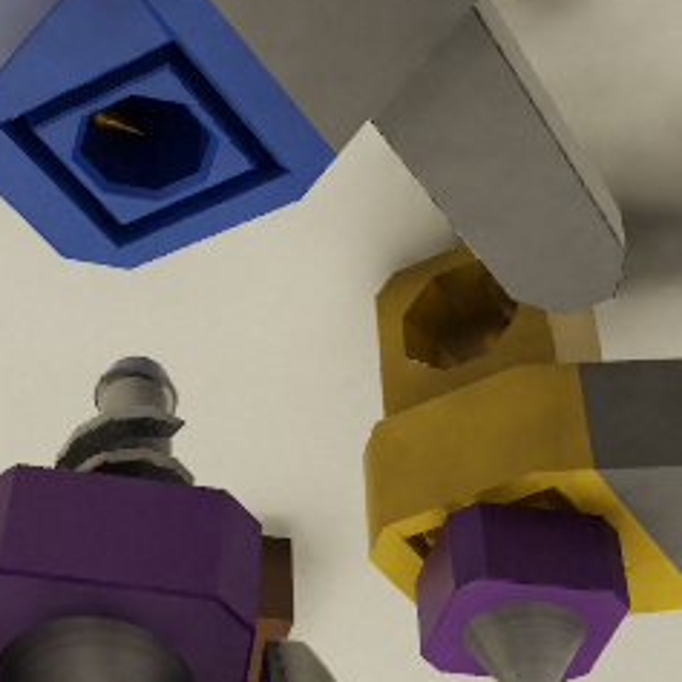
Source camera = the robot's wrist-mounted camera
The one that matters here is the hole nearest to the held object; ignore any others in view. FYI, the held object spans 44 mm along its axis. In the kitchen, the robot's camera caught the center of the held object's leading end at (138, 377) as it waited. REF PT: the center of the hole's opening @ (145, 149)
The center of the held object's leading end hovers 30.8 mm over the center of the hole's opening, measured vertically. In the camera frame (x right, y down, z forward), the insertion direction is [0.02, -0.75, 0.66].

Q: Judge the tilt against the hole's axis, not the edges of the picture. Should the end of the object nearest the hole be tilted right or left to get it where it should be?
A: left
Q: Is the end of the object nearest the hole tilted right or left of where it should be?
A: right
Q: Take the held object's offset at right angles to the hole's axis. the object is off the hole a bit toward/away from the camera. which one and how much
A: toward, 3 mm
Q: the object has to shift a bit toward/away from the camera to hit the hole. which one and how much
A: away, 3 mm
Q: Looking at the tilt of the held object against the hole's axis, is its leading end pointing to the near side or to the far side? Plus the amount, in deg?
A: Far side, 11°
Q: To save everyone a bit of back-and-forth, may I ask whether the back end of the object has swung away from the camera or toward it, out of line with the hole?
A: Toward
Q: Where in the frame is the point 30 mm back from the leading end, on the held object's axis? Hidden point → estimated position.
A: (101, 643)
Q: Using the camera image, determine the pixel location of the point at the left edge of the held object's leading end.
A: (101, 375)
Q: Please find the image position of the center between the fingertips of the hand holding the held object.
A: (97, 606)
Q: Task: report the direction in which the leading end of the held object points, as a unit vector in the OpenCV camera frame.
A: [0.08, -0.61, 0.79]
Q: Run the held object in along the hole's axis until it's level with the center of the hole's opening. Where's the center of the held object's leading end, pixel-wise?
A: (146, 125)
